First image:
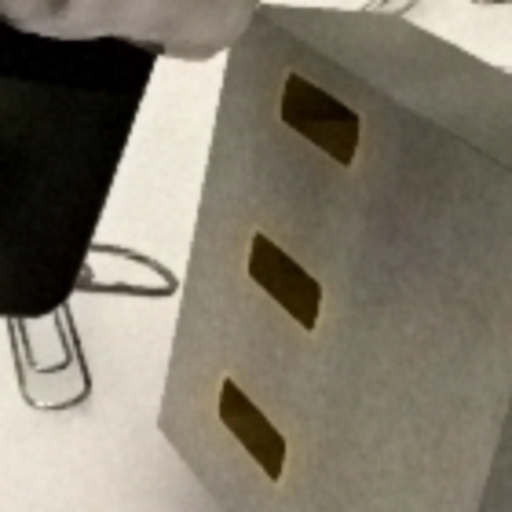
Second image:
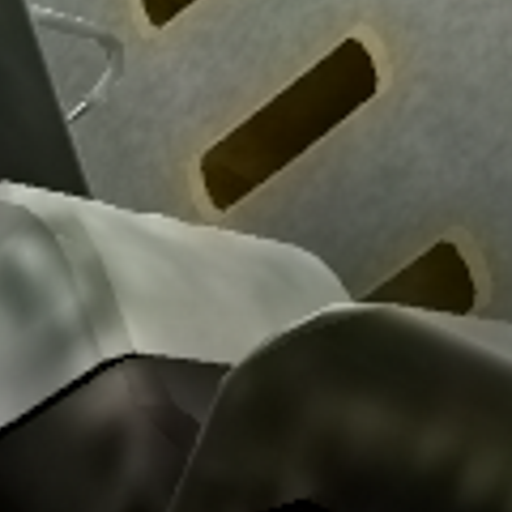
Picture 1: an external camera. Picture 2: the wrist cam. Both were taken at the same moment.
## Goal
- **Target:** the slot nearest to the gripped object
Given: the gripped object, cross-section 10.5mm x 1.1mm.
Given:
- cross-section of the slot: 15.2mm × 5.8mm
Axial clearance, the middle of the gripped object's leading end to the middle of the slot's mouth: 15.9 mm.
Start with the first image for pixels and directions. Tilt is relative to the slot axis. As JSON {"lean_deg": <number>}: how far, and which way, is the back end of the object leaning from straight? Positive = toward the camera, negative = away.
{"lean_deg": 11}
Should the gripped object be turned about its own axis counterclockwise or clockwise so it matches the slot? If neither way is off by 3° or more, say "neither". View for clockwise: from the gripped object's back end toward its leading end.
neither
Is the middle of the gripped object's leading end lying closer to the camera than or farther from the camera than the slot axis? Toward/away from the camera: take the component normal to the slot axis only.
closer
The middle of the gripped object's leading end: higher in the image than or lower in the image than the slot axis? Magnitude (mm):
higher, 1.2 mm
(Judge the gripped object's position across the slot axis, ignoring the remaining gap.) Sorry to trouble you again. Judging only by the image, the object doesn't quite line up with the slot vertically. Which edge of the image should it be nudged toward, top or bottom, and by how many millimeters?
Bottom, 1.2 mm
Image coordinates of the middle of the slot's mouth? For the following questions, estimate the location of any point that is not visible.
(283, 279)
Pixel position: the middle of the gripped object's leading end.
(171, 274)
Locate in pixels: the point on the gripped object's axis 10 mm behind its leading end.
(88, 266)
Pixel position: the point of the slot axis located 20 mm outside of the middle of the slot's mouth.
(116, 288)
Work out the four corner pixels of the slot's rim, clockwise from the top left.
(255, 226), (324, 287), (312, 335), (246, 272)
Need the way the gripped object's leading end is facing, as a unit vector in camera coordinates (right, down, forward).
[0.73, 0.12, 0.67]
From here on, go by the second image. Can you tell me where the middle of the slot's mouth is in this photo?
(287, 125)
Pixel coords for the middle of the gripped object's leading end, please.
(105, 96)
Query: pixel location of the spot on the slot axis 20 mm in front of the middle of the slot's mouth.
(91, 3)
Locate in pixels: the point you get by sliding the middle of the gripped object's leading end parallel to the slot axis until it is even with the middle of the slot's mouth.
(262, 187)
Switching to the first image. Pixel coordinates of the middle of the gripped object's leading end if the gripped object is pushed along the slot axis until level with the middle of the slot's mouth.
(304, 267)
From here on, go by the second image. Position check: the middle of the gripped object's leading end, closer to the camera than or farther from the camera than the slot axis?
closer
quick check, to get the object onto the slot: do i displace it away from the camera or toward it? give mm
away from the camera, 1.2 mm
